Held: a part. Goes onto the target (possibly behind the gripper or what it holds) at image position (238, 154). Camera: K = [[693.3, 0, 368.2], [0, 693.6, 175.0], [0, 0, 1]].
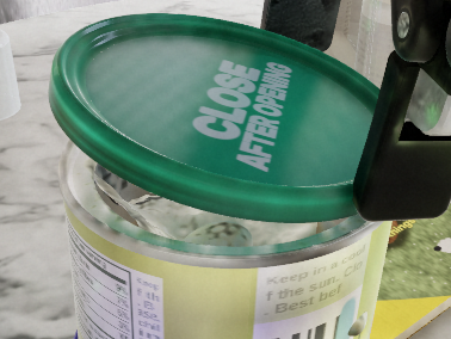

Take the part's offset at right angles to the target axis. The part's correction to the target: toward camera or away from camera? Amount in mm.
Toward camera, 1.3 mm.
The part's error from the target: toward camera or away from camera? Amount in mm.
Away from camera, 1.3 mm.
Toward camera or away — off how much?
1.3 mm away from the camera.
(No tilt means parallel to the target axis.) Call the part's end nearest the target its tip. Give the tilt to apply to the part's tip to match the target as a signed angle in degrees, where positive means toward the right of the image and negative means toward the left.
+11°
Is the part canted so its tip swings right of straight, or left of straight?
Left
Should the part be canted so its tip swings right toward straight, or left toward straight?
Right
